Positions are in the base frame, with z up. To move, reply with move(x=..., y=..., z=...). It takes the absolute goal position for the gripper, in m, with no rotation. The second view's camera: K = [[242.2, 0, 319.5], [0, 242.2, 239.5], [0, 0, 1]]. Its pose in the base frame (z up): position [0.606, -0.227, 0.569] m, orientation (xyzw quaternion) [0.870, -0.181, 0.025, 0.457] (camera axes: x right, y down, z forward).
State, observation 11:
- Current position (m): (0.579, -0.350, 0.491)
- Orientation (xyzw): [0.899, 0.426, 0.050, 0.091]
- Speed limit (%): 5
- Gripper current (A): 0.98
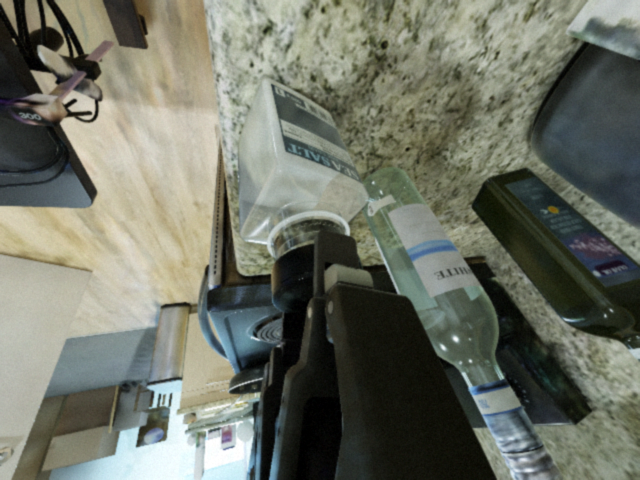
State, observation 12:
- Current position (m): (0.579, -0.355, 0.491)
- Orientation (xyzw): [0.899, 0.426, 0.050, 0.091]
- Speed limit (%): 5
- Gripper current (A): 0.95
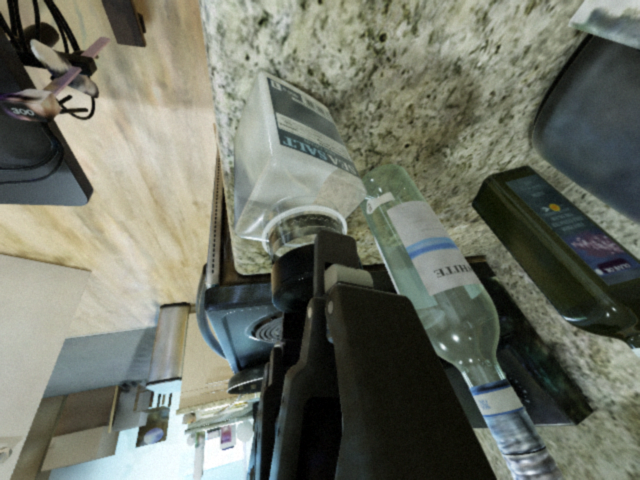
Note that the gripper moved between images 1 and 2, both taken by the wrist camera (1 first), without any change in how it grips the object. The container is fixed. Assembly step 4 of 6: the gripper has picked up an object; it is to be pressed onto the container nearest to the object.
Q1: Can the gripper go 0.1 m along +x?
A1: move(x=0.679, y=-0.355, z=0.491)

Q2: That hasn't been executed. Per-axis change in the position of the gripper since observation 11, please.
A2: (0.000, -0.005, 0.000)
